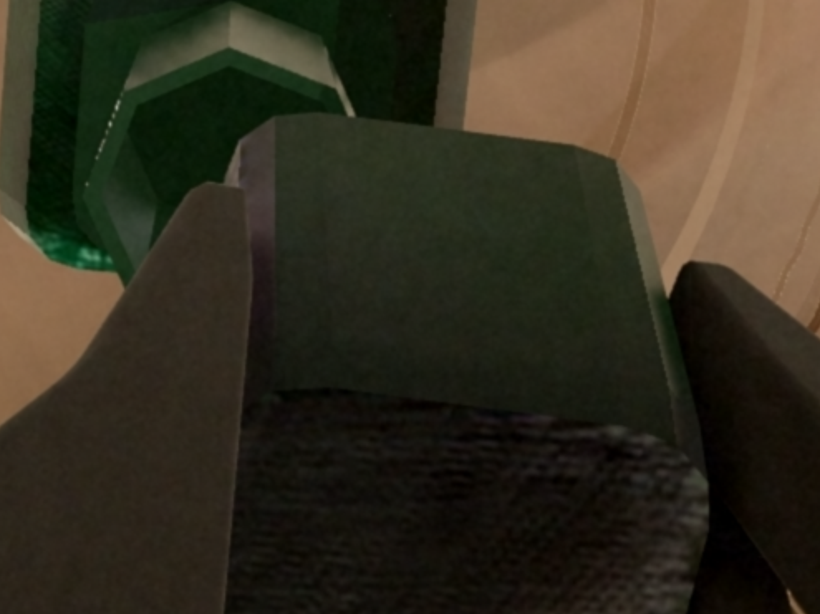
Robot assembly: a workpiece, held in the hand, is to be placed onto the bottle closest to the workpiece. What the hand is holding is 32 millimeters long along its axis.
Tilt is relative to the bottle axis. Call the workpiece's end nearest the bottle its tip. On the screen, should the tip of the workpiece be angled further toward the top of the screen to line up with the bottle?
No
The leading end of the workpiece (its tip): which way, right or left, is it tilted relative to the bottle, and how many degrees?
Right, 3°
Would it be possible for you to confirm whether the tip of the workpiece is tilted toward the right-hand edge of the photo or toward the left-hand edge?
It is tilted toward the right-hand edge.
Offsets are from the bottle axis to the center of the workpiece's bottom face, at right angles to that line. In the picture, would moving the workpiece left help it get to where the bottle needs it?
Yes
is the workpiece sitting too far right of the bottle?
yes
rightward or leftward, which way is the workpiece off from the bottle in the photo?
rightward
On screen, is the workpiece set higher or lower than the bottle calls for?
lower
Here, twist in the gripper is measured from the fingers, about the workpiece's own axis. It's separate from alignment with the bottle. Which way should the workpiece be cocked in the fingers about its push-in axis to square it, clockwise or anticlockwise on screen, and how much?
clockwise, 3°
